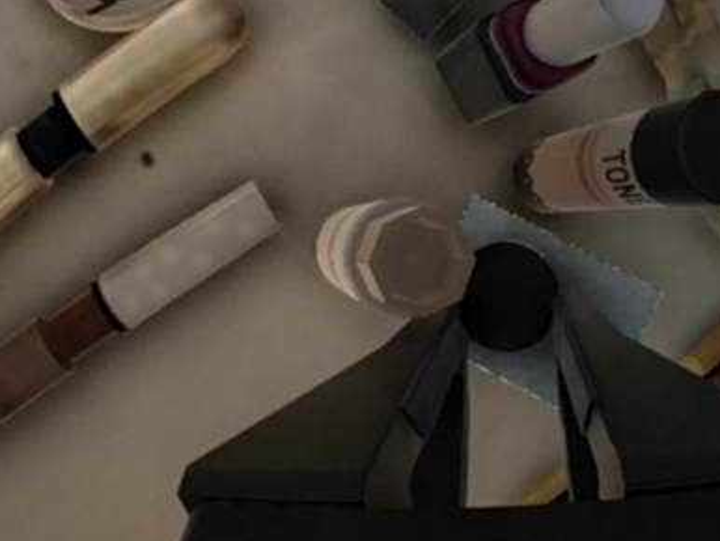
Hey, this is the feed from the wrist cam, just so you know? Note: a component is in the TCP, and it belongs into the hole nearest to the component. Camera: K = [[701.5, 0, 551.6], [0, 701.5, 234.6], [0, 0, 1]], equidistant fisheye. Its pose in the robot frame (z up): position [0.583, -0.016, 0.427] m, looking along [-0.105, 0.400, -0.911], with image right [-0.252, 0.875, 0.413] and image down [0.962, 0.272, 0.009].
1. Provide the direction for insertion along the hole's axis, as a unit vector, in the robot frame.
[0.00, 0.46, -0.89]
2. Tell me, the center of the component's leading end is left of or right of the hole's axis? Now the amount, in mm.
Right, 0.5 mm
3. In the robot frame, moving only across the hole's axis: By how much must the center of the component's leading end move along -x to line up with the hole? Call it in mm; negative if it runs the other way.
-2.2
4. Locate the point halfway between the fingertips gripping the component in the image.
(509, 317)
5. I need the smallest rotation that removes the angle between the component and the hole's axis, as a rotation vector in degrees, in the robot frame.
[5, -6, -3]
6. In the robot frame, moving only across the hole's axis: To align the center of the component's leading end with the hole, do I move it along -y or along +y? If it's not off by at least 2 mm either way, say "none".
none
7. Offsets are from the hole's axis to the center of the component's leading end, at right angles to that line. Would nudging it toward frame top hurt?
Yes
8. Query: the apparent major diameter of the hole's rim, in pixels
98 px
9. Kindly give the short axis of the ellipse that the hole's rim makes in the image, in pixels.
96 px
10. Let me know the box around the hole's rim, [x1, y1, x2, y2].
[458, 249, 554, 346]
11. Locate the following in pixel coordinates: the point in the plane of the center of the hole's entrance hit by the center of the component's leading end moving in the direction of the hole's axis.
(508, 287)
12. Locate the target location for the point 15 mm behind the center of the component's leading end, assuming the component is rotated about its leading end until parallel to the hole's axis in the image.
(500, 283)
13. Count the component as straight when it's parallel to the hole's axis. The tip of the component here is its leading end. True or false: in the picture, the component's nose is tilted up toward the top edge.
True
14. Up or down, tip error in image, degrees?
Up 7°
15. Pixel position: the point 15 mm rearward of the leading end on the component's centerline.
(505, 294)
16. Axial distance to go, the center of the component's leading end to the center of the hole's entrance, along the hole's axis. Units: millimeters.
Hard to tell when looking along the axis: about 0 to 13 mm. A side view would settle it.
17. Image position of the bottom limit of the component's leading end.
(507, 334)
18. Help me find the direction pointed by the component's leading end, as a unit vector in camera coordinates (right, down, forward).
[-0.03, -0.01, 1.00]
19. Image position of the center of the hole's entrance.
(506, 297)
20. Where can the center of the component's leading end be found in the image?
(507, 287)
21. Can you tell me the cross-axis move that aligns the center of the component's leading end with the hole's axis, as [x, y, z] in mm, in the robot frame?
[2.2, 0.1, 0.0]
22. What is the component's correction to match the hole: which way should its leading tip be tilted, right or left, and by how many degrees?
Right, 4 degrees
